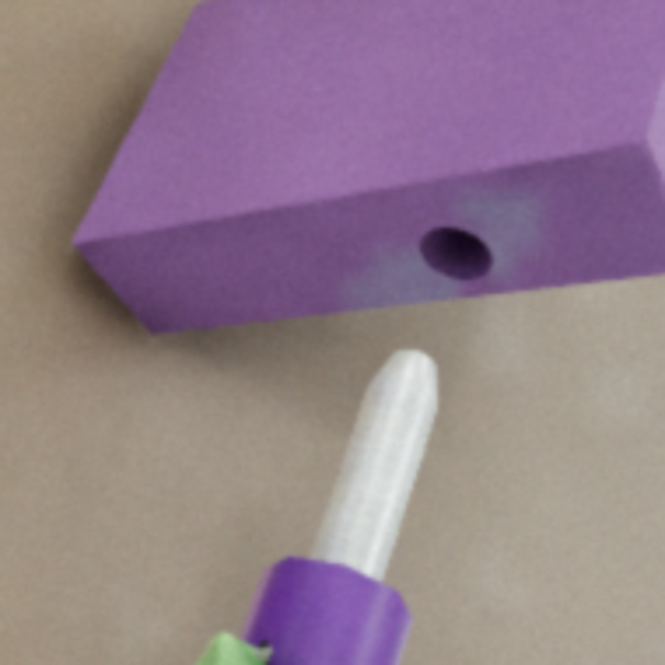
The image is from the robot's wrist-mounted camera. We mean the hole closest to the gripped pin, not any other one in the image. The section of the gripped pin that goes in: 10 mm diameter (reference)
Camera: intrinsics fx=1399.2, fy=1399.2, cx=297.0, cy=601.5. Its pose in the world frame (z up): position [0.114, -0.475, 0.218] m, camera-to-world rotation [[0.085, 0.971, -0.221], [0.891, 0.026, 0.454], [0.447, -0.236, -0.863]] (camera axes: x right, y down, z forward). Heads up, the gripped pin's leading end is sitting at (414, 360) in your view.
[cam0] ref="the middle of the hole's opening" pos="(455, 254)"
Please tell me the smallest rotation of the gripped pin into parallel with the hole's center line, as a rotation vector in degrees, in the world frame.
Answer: [-1, -3, -3]
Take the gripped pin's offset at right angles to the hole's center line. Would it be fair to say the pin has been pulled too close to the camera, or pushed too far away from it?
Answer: pulled
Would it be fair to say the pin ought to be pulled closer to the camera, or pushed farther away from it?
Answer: pushed
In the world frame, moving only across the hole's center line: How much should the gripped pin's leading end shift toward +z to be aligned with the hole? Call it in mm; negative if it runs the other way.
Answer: -2
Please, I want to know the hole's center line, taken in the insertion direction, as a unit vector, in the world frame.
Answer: [-0.89, 0.45, 0.00]
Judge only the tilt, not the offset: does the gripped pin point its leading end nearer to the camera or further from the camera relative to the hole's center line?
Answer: Nearer
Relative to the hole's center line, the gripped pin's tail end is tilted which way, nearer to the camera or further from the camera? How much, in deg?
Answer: 4° further
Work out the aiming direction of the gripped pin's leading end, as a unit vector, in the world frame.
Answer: [-0.91, 0.40, 0.05]
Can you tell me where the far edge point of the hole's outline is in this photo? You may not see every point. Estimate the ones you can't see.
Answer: (447, 276)
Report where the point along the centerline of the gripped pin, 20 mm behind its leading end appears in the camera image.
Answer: (373, 484)
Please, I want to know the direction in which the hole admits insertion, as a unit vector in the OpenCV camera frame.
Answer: [0.33, -0.86, 0.40]
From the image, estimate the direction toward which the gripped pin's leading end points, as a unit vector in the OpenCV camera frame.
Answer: [0.30, -0.89, 0.34]
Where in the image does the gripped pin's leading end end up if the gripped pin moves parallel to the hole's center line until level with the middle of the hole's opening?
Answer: (457, 245)
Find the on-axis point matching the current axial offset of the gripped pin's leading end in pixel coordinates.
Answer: (413, 369)
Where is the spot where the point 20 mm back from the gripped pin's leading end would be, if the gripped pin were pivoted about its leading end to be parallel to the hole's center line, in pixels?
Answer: (370, 478)
